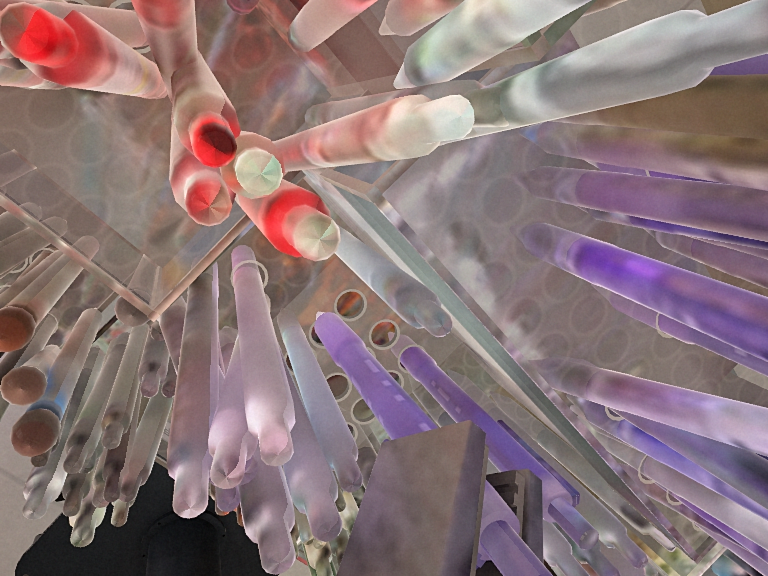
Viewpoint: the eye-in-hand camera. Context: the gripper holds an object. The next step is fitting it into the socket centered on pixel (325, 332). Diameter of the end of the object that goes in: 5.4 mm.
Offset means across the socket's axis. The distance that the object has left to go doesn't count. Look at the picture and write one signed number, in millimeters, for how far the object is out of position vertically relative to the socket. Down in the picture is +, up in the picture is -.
-9 mm
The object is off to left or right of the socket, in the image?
Left
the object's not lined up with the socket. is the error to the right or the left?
to the left
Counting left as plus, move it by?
-3 mm
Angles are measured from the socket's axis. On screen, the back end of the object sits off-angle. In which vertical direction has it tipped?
Up
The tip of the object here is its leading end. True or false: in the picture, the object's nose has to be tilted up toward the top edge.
True
